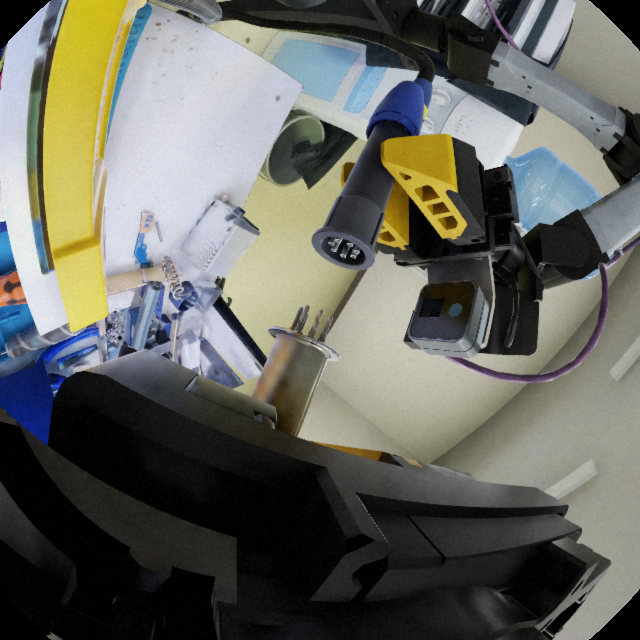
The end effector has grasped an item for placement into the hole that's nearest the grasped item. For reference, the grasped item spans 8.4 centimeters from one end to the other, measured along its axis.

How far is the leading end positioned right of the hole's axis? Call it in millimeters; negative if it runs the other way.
0.1
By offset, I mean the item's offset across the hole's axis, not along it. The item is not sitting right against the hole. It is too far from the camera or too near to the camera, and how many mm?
Too near to the camera, by 6.6 mm.
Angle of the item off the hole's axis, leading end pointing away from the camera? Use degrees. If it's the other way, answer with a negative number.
2
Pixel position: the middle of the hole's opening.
(342, 252)
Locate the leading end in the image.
(316, 313)
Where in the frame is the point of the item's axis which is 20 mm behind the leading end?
(297, 361)
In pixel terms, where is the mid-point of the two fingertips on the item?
(258, 445)
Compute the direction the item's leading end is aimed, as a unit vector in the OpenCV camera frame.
[0.36, -0.89, 0.28]
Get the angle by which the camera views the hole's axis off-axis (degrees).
61°
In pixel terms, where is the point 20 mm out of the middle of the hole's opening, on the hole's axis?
(326, 290)
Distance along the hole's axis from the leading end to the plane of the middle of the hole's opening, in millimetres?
32.4 mm
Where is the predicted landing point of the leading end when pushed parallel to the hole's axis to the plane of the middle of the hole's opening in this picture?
(345, 245)
